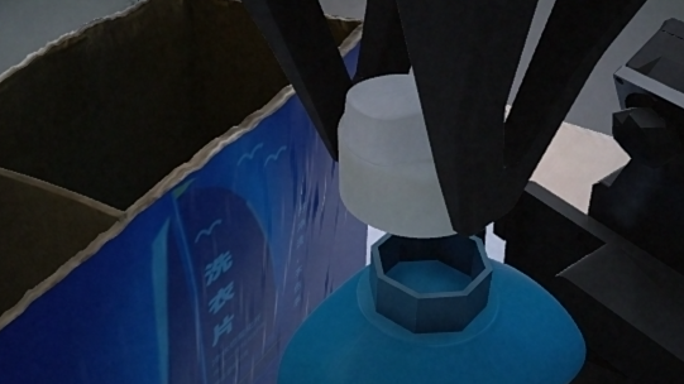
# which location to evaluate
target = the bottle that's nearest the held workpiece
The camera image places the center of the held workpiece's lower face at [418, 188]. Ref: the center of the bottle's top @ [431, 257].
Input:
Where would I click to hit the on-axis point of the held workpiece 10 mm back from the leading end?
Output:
[421, 146]

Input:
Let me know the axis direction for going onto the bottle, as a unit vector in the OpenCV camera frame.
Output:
[0.01, 0.78, 0.62]

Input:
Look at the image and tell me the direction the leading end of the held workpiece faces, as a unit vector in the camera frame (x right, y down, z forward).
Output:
[0.02, 0.79, 0.61]

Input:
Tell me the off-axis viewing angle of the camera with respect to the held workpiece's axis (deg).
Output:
54.2 deg

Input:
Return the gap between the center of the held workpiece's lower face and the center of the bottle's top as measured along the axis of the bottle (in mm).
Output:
19.9 mm

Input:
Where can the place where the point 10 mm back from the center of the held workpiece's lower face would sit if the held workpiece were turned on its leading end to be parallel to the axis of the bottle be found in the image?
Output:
[421, 146]

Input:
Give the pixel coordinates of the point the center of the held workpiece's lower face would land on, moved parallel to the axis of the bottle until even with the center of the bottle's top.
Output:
[411, 262]

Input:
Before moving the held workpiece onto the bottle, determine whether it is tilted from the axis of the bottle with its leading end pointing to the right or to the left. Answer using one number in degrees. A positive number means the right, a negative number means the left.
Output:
0.7

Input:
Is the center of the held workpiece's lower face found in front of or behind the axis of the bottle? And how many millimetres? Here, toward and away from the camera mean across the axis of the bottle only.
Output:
in front, 2.1 mm

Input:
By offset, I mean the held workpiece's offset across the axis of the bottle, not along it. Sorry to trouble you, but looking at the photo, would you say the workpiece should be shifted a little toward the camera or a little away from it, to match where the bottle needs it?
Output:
away

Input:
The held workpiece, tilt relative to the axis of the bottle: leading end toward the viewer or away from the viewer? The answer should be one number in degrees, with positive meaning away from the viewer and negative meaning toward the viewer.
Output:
-0.5

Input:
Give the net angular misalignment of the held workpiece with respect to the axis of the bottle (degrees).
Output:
0.9 deg
